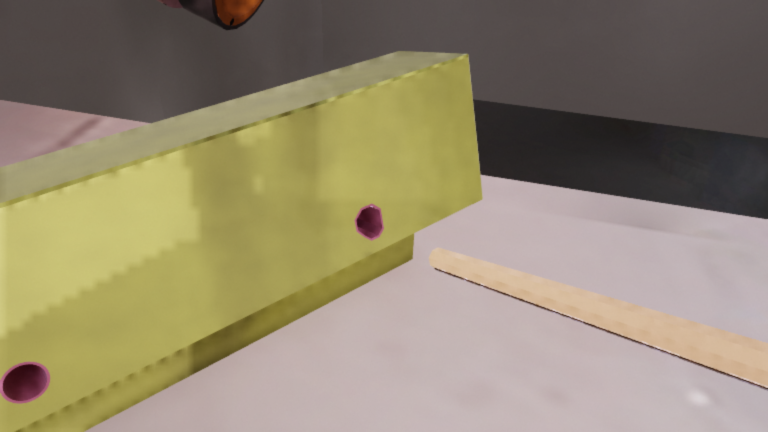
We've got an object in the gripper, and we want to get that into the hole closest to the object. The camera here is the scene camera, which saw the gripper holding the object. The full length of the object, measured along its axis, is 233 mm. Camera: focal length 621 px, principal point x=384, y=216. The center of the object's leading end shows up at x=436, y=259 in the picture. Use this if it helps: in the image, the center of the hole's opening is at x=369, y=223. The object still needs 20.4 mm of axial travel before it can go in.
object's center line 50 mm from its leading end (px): x=649, y=330
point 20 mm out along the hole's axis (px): x=424, y=245
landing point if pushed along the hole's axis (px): x=380, y=236
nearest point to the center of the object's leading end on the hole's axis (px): x=425, y=246

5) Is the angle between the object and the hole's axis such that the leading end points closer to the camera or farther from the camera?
farther

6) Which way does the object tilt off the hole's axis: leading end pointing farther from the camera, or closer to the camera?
farther

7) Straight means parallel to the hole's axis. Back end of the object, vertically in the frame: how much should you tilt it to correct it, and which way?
3.2°, down

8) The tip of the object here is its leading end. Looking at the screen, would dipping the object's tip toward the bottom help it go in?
No

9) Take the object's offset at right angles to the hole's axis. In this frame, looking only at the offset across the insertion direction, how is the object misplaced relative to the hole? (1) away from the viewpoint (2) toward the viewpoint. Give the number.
1

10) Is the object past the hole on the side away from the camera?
Yes

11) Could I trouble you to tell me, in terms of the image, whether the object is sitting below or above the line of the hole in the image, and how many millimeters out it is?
Below, 2 mm
